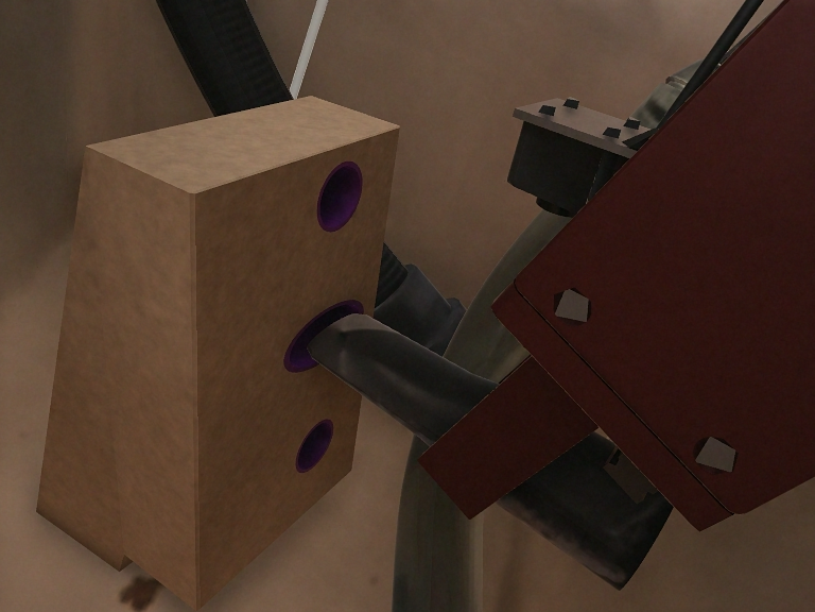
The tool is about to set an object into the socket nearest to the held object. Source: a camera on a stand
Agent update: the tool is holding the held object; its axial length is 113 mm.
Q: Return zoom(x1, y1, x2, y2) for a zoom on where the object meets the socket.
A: zoom(150, 112, 650, 612)
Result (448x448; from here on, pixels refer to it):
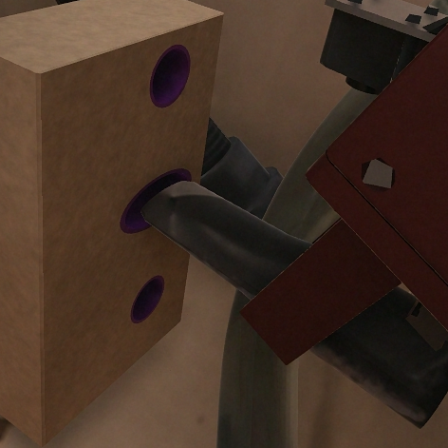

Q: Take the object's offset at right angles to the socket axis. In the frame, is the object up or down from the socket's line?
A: It's up from the line in the frame.

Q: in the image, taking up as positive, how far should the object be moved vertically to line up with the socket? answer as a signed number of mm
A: -2 mm

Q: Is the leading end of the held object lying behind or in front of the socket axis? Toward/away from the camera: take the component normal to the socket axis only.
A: In front

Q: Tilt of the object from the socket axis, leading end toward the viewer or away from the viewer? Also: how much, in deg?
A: 4.6° toward

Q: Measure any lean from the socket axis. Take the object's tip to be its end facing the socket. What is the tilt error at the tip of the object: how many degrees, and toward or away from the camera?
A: 4.6° toward the camera

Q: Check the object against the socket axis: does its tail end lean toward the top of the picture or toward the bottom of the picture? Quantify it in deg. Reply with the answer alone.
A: 5.6° down
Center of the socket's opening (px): [158, 200]
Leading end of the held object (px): [164, 196]
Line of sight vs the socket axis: 61.4°
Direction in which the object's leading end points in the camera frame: [-0.81, -0.49, 0.33]
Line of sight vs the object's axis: 66.4°
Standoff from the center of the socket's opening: 3 mm
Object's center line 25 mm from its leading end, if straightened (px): [220, 224]
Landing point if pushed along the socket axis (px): [158, 193]
